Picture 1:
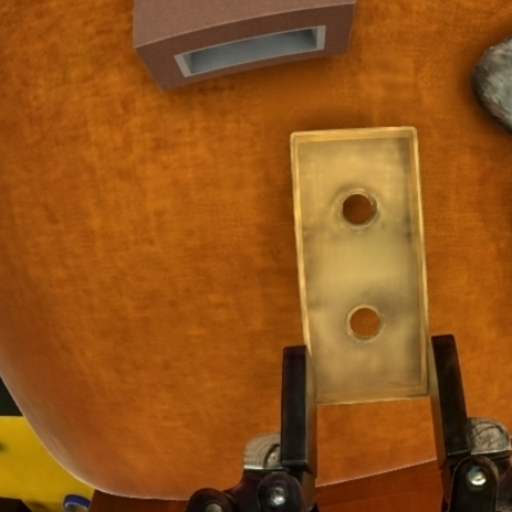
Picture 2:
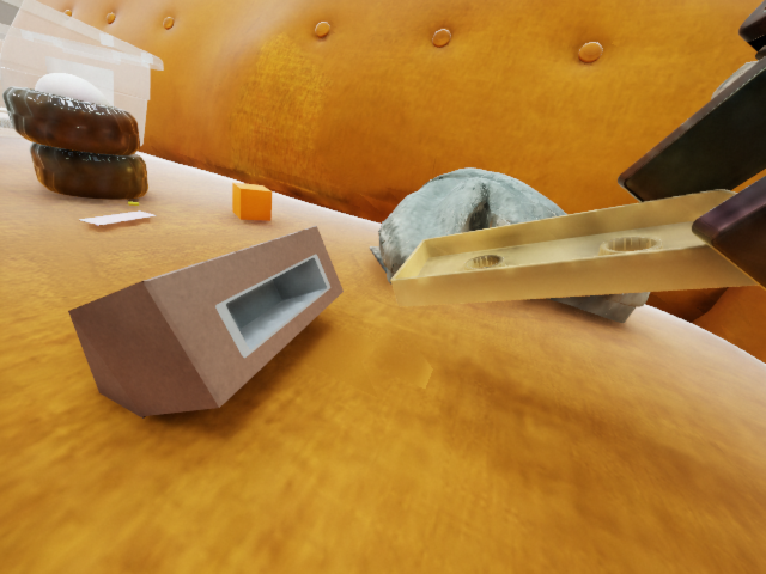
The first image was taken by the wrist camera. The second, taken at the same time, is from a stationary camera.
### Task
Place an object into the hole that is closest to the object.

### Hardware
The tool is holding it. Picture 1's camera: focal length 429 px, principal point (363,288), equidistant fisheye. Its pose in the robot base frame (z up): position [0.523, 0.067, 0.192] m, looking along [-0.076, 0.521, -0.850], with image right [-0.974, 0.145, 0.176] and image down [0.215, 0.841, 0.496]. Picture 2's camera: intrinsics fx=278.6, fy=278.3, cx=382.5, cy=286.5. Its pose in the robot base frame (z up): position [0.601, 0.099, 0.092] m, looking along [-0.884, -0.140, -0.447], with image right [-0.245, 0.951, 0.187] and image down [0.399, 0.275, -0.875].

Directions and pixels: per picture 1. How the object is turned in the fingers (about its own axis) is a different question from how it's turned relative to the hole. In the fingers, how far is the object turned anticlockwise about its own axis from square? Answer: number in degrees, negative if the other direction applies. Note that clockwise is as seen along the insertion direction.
-3.4

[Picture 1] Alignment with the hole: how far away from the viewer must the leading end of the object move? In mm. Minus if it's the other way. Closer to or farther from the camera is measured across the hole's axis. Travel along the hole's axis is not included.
-11.5

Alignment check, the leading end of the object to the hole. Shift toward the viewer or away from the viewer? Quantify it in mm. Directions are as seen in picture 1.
11.5 mm toward

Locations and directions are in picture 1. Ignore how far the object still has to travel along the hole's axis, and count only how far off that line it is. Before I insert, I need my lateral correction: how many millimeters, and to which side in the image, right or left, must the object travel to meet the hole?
26.7 mm, left

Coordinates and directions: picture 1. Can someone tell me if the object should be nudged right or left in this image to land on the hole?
It should be nudged left.

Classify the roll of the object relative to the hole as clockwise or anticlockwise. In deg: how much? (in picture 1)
5.0° anticlockwise

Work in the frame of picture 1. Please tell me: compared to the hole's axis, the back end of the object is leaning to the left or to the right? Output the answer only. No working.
left

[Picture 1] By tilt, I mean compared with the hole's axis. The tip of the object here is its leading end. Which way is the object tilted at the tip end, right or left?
Right

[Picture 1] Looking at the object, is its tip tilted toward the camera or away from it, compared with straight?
toward

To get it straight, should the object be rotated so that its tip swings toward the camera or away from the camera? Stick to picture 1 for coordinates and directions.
Away from the camera
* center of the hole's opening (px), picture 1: (251,50)
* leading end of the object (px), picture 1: (353,132)
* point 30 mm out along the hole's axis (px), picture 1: (264,129)
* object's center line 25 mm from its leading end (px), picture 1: (357,207)
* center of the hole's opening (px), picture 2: (288,294)
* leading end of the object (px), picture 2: (411,268)
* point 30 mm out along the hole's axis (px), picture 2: (374,269)
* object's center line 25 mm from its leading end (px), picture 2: (483,259)
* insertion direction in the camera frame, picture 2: [-0.90, 0.23, 0.36]
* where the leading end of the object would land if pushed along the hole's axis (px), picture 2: (336,289)
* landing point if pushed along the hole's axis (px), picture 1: (333,50)

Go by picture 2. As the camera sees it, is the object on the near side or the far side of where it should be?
the far side

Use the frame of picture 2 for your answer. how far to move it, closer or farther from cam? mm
closer, 28.9 mm

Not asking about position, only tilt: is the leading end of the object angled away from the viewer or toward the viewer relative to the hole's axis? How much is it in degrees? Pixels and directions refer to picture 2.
6.8° away
